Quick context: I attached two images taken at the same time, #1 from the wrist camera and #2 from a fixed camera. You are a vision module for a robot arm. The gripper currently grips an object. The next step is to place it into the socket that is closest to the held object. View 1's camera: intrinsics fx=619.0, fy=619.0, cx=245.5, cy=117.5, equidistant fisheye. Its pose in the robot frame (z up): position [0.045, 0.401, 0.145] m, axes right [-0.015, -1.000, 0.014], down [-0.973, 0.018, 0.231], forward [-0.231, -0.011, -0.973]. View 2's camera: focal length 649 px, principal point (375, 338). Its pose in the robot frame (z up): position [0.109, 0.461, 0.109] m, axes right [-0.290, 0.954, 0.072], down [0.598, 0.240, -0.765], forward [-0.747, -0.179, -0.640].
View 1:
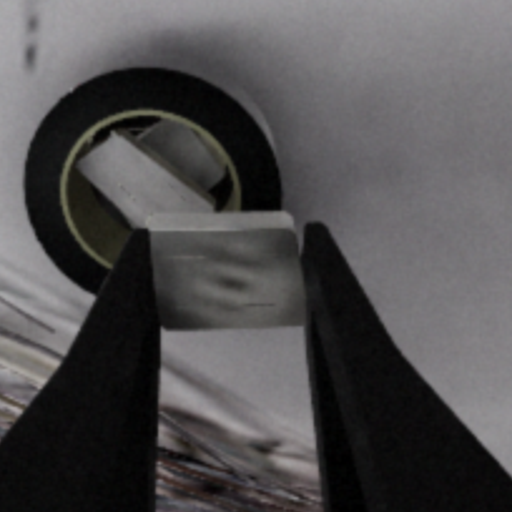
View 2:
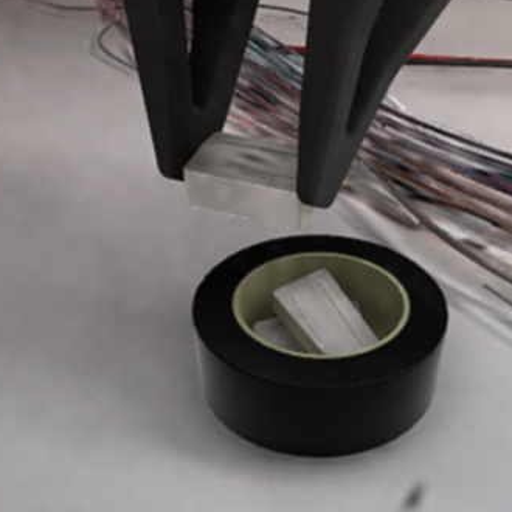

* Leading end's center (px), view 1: (230, 260)
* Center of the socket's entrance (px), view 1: (149, 199)
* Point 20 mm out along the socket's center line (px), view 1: (134, 238)
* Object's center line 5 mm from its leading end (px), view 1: (230, 272)
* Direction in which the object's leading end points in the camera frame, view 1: [-0.03, -0.22, 0.97]
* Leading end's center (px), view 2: (256, 196)
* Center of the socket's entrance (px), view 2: (322, 299)
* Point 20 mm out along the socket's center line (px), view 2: (324, 221)
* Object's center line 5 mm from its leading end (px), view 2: (254, 174)
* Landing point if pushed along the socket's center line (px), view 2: (260, 271)
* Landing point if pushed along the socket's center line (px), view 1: (230, 220)

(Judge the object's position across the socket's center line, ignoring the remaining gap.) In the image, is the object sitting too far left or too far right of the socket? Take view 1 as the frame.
Right

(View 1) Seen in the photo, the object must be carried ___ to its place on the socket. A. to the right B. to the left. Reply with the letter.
B

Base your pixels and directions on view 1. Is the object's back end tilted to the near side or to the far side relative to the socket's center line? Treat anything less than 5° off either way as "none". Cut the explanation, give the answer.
none

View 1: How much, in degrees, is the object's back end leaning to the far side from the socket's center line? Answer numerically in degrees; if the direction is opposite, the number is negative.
-0.7
